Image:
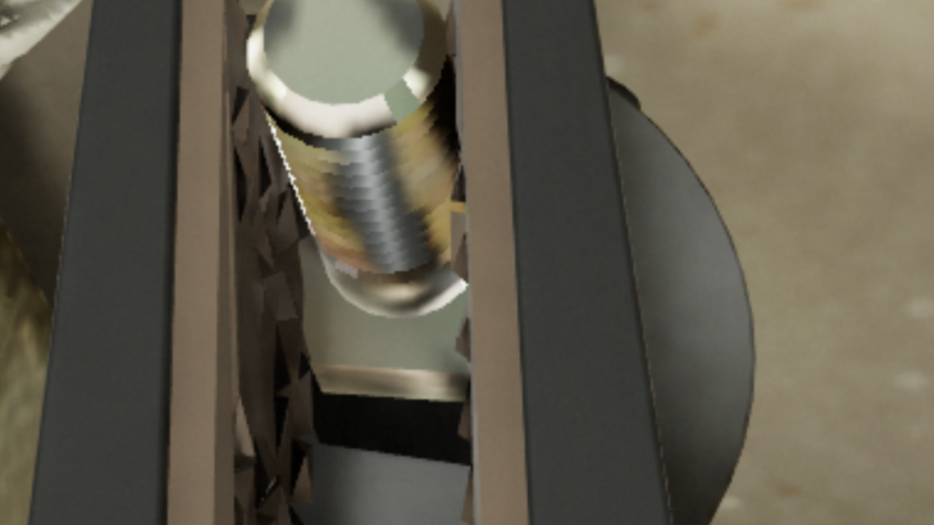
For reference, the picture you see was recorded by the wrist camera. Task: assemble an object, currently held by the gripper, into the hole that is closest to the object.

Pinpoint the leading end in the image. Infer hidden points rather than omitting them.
(413, 278)
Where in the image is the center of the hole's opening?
(415, 326)
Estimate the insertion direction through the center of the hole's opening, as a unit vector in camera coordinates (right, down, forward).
[-0.14, 0.39, 0.91]
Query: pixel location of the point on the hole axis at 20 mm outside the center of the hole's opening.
(450, 213)
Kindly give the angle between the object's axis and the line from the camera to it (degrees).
22°
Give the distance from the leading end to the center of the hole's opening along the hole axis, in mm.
8 mm
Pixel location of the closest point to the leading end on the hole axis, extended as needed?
(428, 283)
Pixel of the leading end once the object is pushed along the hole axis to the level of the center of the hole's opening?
(401, 321)
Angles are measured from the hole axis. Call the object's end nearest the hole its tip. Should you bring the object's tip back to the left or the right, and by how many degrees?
The left, 11°
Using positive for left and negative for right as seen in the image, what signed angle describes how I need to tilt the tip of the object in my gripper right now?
11°
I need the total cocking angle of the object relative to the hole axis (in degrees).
11°
